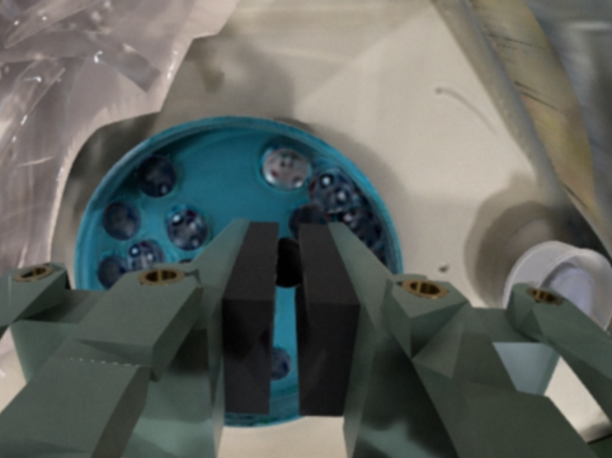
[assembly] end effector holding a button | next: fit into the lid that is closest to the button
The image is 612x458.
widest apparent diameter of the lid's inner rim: 322 px
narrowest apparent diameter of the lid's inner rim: 298 px
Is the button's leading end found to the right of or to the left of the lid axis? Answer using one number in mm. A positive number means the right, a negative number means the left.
13.8
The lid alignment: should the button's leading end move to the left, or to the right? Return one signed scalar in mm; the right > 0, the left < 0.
-13.8
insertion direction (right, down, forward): [0.03, -0.41, 0.91]
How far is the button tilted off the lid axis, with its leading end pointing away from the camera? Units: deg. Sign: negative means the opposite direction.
11
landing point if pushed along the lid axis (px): (286, 257)
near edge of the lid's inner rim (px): (257, 124)
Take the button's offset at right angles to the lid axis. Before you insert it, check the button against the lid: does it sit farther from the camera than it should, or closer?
Closer
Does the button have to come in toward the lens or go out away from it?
out
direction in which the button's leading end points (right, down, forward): [0.03, -0.24, 0.97]
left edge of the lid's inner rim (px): (77, 271)
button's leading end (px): (287, 261)
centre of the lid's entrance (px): (231, 296)
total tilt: 11°
